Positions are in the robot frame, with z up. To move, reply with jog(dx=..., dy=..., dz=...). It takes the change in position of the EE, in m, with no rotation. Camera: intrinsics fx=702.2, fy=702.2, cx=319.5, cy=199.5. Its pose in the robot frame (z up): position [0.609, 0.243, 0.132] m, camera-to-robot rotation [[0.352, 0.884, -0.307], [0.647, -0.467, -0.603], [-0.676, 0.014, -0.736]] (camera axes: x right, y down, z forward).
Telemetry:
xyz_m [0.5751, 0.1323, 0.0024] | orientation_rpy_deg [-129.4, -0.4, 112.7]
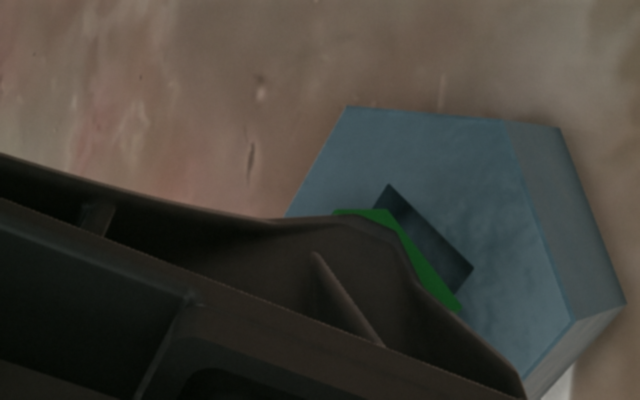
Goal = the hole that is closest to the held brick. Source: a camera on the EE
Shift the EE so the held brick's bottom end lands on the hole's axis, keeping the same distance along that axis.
jog(dx=-0.0061, dy=0.0010, dz=0.0000)
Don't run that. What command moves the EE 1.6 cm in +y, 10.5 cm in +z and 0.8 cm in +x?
jog(dx=0.0080, dy=0.0160, dz=0.1050)
